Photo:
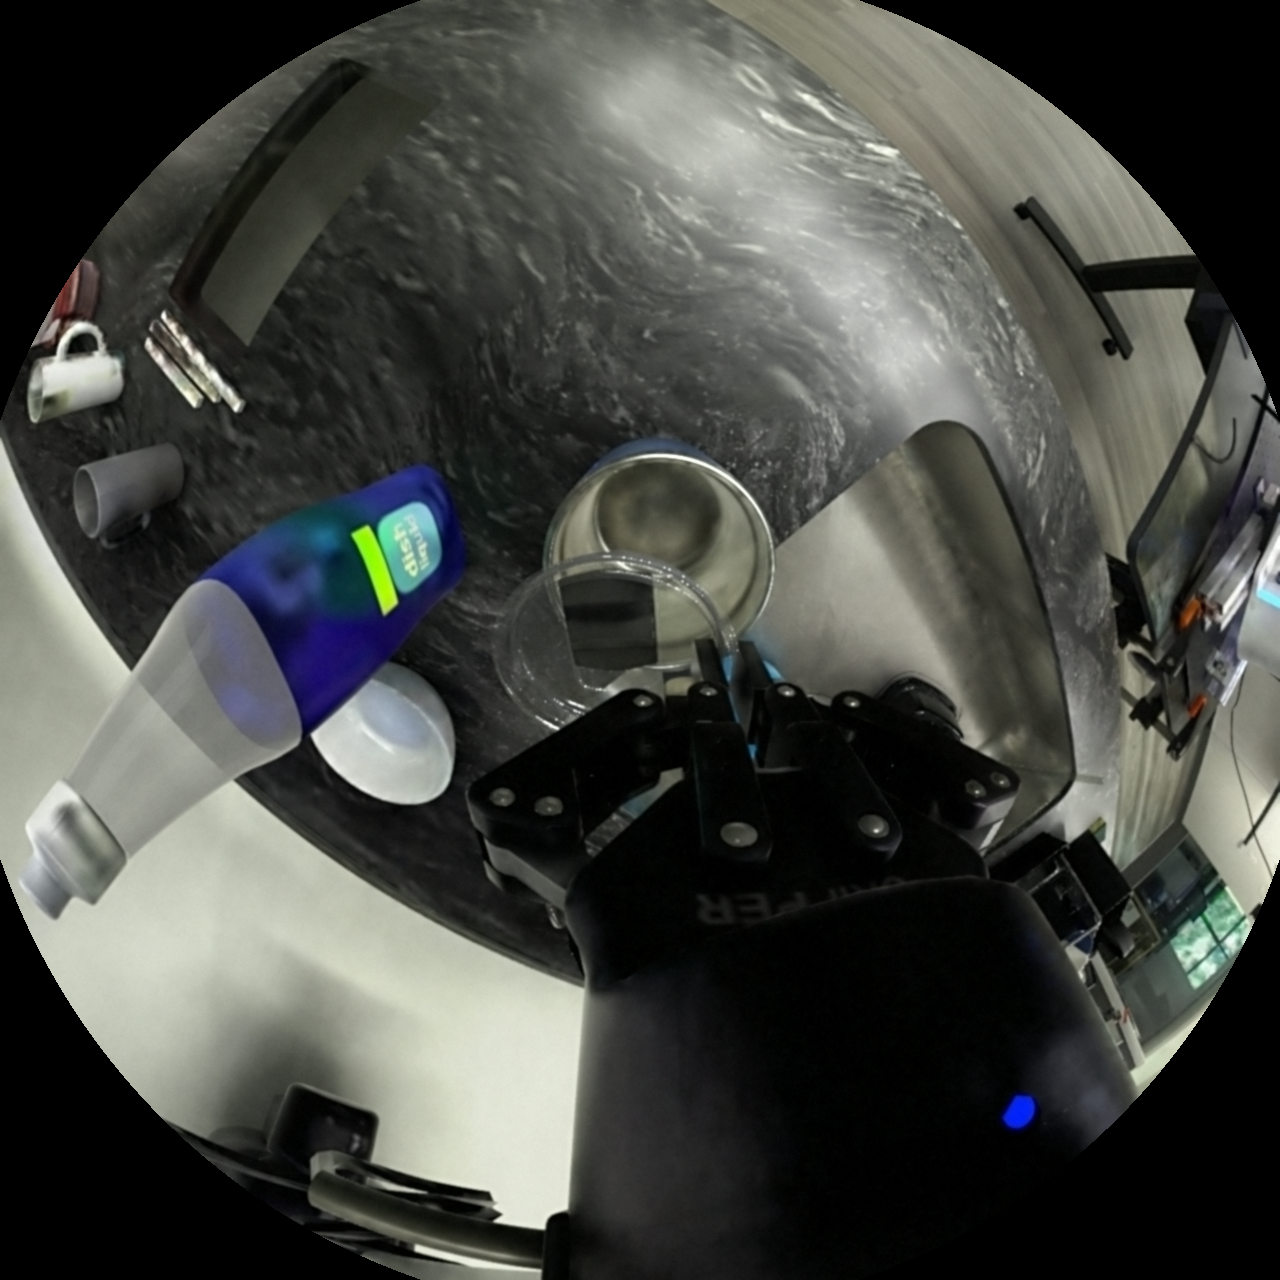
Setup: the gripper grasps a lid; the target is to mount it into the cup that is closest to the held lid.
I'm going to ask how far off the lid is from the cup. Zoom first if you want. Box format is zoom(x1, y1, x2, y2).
zoom(370, 350, 850, 830)
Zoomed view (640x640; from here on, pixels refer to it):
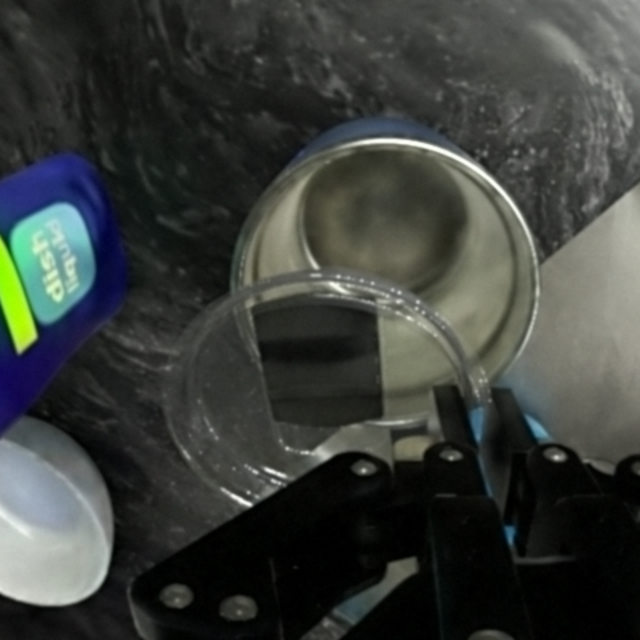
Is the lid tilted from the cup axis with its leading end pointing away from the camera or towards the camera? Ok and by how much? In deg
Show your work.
If it were straight, the lid would be seen about 28° from end-on
It's seen about 39° from end-on
Its tail end leans 39 - 28 = 11° away from the camera, so its leading end points towards the camera
Final answer: 11° towards
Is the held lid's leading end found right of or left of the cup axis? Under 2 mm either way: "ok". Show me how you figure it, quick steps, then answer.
Leading end at [328, 389], cup at [387, 295]
Gap along the axis ≈ 7.5 mm
Pushed straight in, it lands at [329, 377]
Its miss has a component of 54.2 px left
Scale that way ≈ 3.45 px/mm
Offset = 54.2 / 3.45 = 15.7 mm
Final answer: left
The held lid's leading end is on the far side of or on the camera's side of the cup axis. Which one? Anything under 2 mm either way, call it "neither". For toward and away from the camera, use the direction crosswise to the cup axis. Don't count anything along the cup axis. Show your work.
Leading end at [328, 389], cup at [387, 295]
Gap along the axis ≈ 7.5 mm
Pushed straight in, it lands at [329, 377]
Its miss has a component of 84.0 px away from the camera
Scale that way ≈ 3.16 px/mm
Offset = 84.0 / 3.16 = 26.6 mm
Final answer: far side
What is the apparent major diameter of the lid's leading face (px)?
275
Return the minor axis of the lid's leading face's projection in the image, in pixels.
217
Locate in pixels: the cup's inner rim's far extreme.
[379, 423]
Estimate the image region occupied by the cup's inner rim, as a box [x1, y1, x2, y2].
[241, 148, 531, 422]
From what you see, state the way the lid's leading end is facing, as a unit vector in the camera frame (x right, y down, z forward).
[0.03, -0.62, 0.79]
